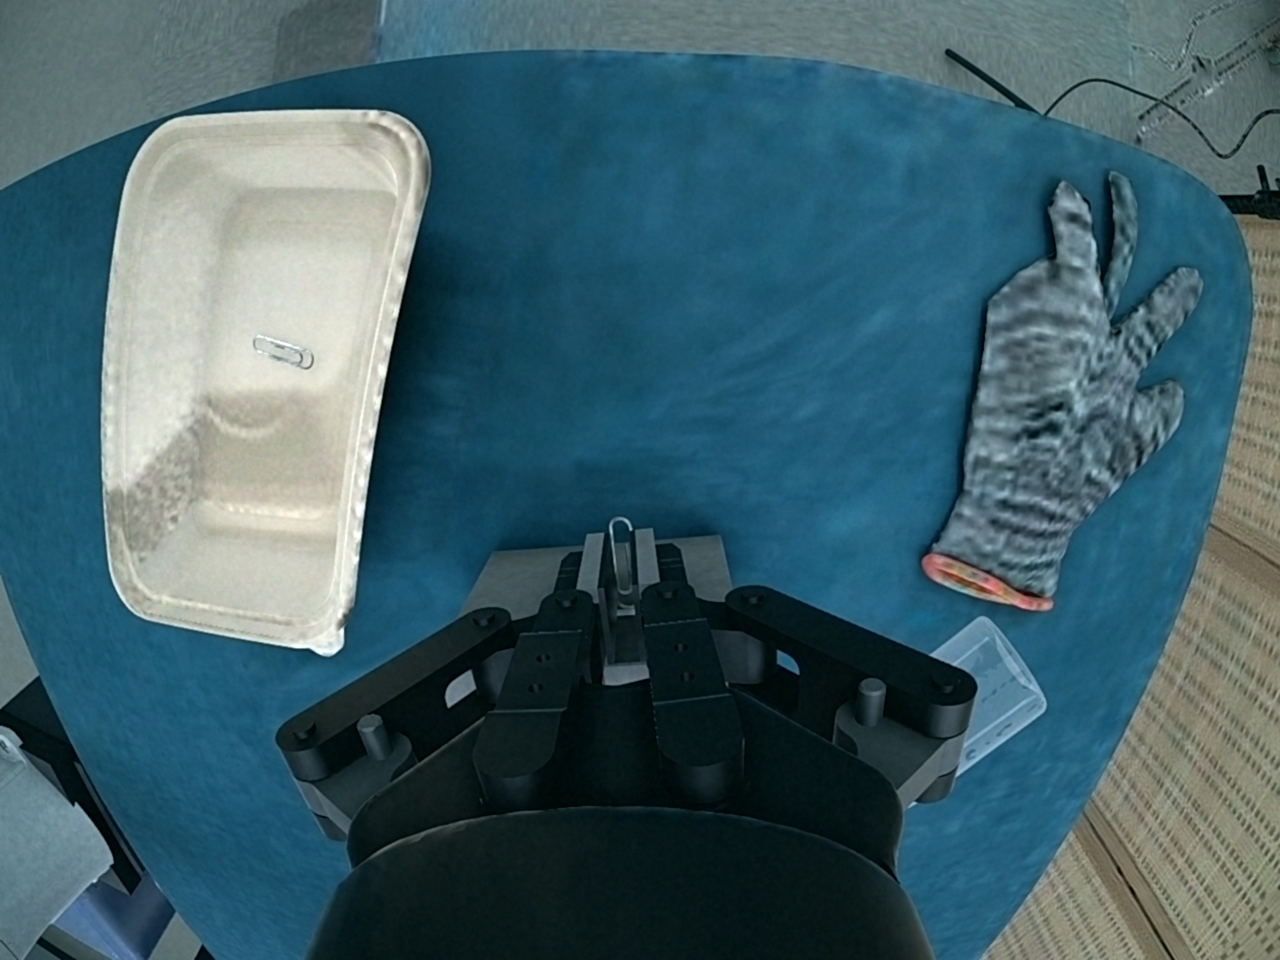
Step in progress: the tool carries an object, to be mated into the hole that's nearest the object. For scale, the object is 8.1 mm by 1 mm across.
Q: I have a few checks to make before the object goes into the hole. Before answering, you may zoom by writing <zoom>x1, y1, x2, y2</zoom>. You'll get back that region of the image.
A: <zoom>570, 510, 700, 640</zoom>
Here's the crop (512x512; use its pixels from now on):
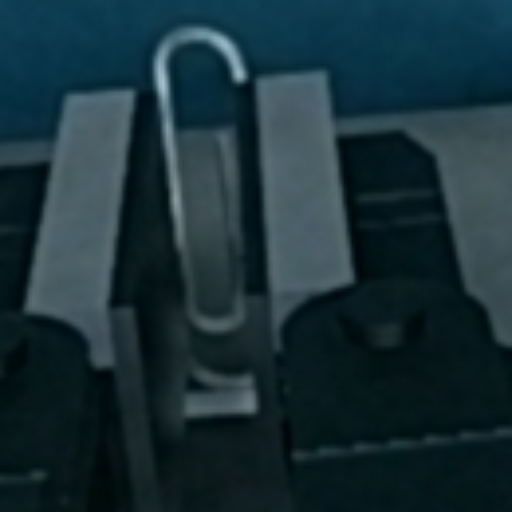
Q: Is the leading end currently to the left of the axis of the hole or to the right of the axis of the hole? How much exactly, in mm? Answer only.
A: Right, 1.5 mm
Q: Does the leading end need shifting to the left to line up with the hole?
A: Yes
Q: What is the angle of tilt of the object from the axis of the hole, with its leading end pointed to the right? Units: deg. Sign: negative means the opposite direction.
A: -1
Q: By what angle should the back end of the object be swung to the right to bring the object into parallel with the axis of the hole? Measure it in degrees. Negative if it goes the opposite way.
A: -1
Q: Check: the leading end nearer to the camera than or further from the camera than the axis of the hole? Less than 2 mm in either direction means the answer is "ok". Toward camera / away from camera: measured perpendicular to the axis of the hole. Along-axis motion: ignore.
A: ok
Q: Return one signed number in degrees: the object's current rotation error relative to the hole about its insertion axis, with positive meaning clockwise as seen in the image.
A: 13
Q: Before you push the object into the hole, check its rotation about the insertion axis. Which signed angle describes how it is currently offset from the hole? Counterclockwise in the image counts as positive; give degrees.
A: -13°
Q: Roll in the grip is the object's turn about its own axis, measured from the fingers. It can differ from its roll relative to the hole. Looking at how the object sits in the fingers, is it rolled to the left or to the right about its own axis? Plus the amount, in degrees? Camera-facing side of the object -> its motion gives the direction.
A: Left, 16°
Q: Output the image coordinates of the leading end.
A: (228, 388)
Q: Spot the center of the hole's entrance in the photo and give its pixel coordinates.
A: (210, 403)
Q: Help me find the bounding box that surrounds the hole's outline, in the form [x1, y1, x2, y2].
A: [141, 387, 277, 418]
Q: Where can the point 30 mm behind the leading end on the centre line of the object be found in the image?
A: (189, 27)
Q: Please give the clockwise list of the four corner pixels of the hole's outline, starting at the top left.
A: (144, 396), (277, 387), (276, 409), (141, 418)
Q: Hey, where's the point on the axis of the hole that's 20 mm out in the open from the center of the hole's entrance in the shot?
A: (181, 171)
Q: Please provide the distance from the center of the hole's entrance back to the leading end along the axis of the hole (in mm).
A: 1.1 mm
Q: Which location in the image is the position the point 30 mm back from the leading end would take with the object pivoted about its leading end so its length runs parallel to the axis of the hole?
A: (185, 31)
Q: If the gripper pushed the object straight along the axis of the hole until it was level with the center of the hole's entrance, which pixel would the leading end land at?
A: (229, 400)
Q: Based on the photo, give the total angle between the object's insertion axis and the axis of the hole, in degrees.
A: 1°
